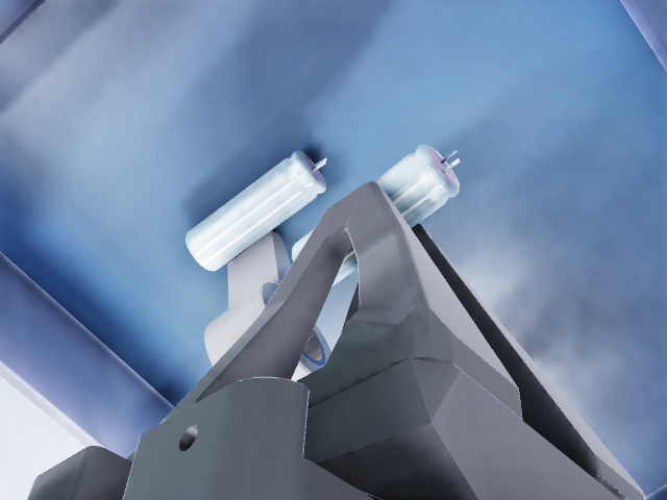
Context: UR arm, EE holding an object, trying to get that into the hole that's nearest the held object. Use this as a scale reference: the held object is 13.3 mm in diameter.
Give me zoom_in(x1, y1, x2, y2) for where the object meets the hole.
zoom_in(170, 90, 520, 440)
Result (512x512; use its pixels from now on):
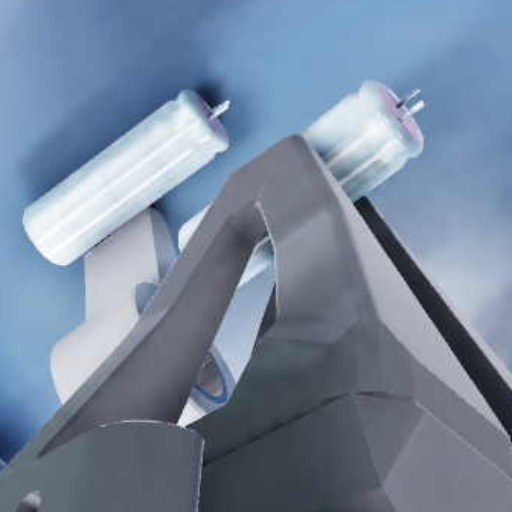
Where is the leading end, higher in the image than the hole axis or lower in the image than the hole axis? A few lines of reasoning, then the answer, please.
Leading end at (204, 261), hole at (191, 353)
Gap along the axis ≈ 10.2 mm
Pushed straight in, it lands at (156, 296)
Its miss has a component of 66.2 px toward the top of the picture
Scale that way ≈ 6.06 px/mm
Offset = 66.2 / 6.06 = 10.9 mm
Answer: higher
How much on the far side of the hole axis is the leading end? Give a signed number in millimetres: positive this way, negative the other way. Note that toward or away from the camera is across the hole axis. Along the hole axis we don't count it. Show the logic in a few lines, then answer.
Leading end at (204, 261), hole at (191, 353)
Gap along the axis ≈ 10.2 mm
Pushed straight in, it lands at (156, 296)
Its miss has a component of 4.8 px to the far side
Scale that way ≈ 1.81 px/mm
Offset = 4.8 / 1.81 = 2.7 mm
Answer: 2.7
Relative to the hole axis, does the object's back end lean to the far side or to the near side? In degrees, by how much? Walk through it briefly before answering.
If it were straight, the object would be seen about 76° from end-on
It's seen about 65° from end-on
Its back end leans 76 - 65 = 11° to the near side, so its leading end points to the far side
Answer: near side, 11°
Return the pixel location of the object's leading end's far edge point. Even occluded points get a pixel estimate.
(218, 252)
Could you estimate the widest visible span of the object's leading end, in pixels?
83 px
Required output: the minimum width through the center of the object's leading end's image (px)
35 px
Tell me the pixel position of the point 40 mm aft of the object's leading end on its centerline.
(396, 114)
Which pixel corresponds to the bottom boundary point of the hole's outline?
(221, 395)
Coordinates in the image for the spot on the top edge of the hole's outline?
(160, 311)
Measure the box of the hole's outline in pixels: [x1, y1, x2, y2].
[158, 311, 222, 396]
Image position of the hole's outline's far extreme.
(202, 343)
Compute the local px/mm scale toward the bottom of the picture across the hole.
6.1
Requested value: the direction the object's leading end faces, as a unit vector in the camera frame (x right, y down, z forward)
[-0.73, 0.56, 0.39]
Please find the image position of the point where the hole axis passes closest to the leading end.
(240, 317)
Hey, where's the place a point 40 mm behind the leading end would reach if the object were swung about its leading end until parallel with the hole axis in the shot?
(403, 114)
